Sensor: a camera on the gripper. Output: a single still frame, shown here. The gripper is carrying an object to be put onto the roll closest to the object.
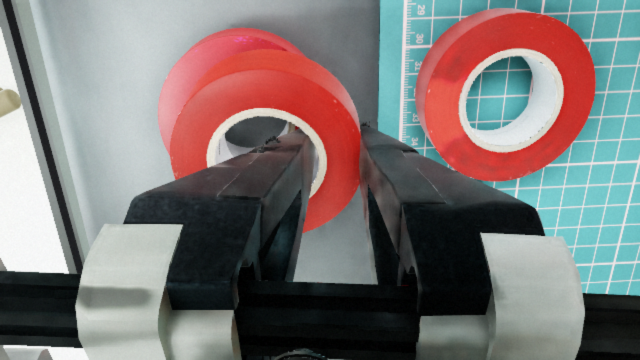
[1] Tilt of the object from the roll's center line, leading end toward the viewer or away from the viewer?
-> Toward
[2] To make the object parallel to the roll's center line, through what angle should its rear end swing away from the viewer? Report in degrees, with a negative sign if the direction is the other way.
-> -8
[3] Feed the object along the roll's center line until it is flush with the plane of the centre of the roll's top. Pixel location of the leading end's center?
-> (273, 127)
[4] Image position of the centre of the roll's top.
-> (243, 123)
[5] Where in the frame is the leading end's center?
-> (272, 135)
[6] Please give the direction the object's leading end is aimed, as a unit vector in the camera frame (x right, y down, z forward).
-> [-0.01, -0.54, 0.84]
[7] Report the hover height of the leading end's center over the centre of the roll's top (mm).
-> 8.3 mm
